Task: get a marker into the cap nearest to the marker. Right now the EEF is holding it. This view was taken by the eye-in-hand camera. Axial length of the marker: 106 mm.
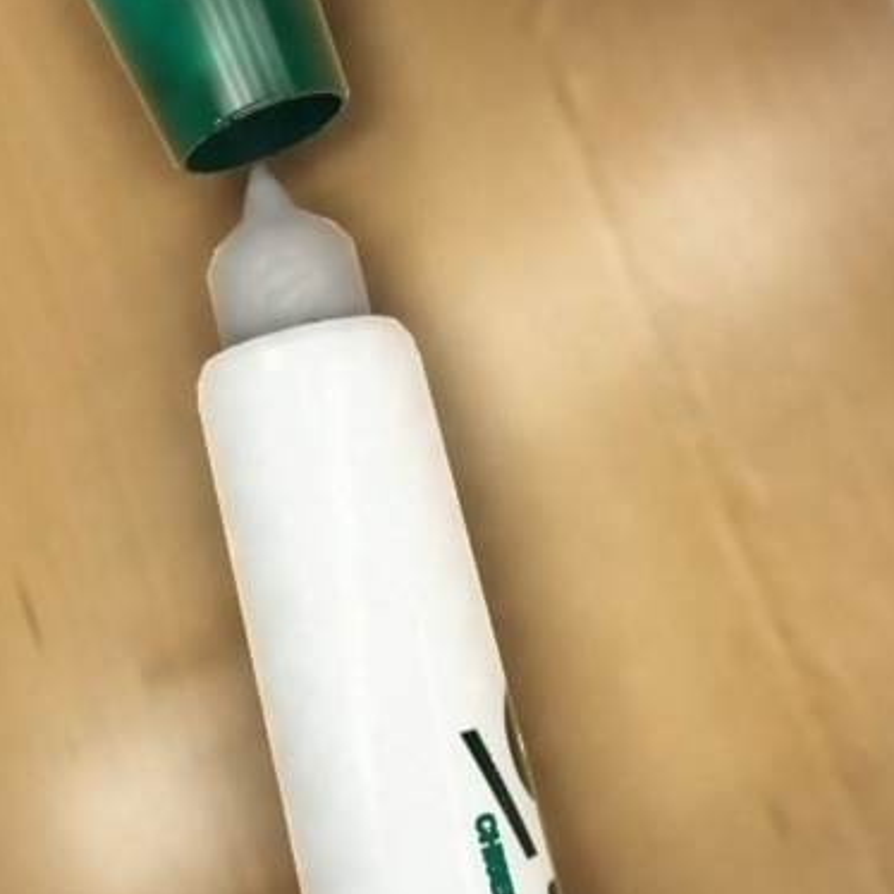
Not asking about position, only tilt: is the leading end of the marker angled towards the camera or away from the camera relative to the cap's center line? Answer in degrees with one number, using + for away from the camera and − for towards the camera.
4.5
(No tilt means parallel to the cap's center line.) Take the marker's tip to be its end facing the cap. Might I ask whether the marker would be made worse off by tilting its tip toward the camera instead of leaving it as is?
No
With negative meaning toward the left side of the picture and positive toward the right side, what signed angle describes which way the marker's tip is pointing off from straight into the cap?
+9.0°
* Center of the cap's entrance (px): (264, 134)
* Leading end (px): (258, 168)
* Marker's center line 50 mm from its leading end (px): (413, 816)
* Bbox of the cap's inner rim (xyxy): [184, 92, 342, 173]
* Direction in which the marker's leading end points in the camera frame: [-0.22, -0.94, 0.24]
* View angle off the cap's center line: 74.0°
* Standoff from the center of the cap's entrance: 0.0030 m
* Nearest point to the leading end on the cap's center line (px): (278, 167)
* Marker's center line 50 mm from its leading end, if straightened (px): (515, 776)
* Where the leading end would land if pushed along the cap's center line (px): (244, 134)
